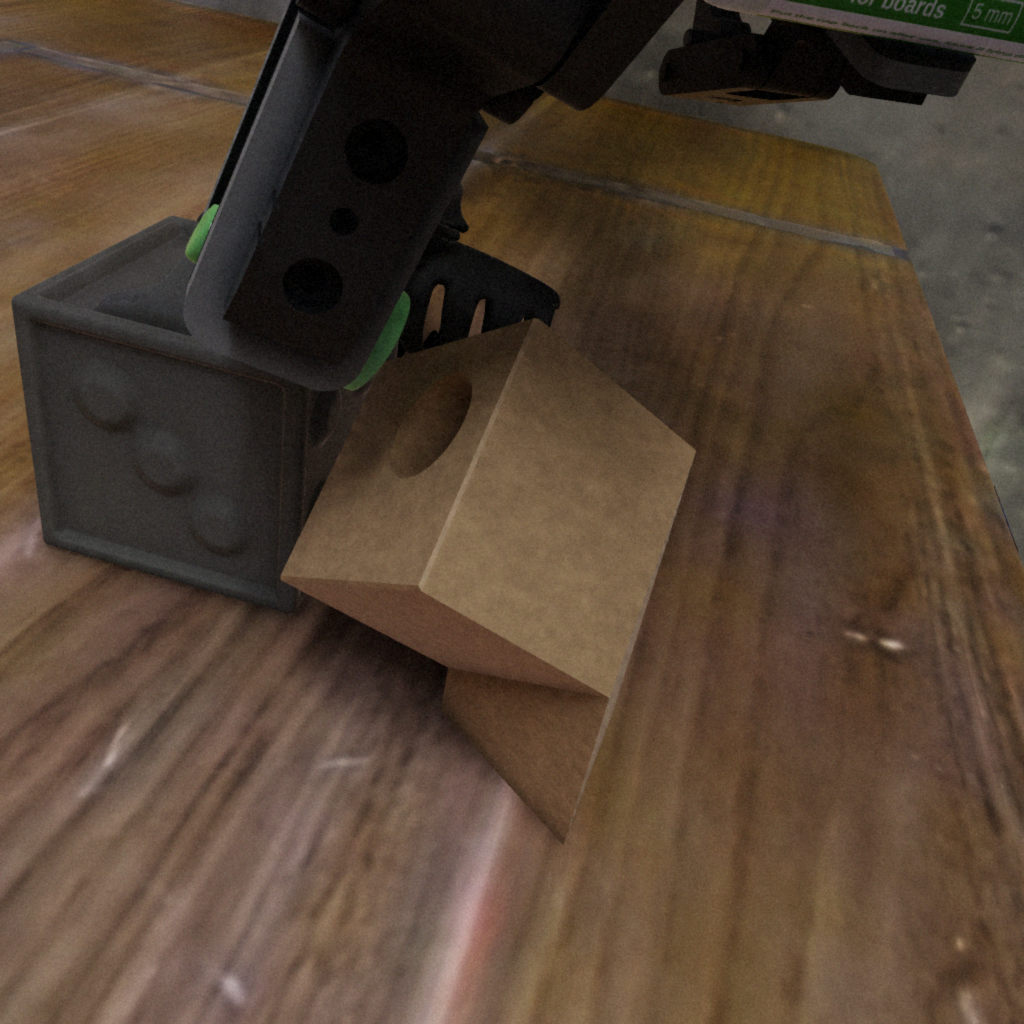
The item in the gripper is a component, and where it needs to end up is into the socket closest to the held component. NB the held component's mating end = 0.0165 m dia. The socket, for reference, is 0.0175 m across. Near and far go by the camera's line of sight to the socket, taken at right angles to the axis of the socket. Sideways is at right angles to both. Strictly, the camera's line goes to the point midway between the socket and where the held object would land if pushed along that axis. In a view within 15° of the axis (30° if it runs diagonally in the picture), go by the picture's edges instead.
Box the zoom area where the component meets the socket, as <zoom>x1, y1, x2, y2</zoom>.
<zoom>110, 110, 560, 560</zoom>
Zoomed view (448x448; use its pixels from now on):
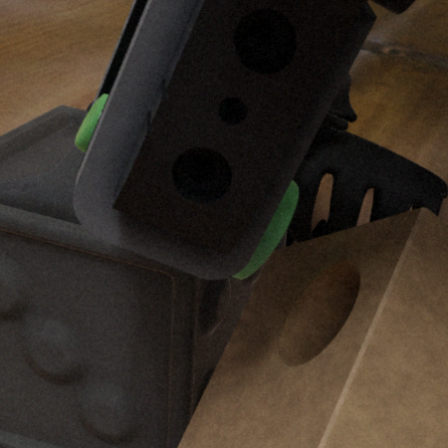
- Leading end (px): [266, 231]
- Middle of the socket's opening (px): [318, 313]
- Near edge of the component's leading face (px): [281, 240]
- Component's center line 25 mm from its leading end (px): [102, 127]
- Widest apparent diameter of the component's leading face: 113 px
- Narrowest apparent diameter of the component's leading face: 34 px
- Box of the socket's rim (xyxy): [278, 261, 360, 366]
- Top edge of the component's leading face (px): [296, 182]
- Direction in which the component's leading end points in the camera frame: [0.76, 0.44, 0.48]
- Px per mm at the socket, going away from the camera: 3.0
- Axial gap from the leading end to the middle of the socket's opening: 12 mm
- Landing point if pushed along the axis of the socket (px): [330, 277]
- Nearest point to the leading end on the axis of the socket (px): [252, 267]

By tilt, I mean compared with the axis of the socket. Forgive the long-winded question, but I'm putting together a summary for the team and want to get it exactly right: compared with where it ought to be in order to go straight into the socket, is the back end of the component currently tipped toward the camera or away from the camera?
Away

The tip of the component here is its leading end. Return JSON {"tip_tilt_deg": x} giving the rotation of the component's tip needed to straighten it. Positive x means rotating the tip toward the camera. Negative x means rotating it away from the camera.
{"tip_tilt_deg": -3}

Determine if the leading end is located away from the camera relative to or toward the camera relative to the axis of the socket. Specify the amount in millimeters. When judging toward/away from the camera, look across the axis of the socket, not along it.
Away, 4 mm

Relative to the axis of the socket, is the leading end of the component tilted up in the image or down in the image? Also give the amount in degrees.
Up, 3°

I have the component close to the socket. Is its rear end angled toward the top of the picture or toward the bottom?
Bottom
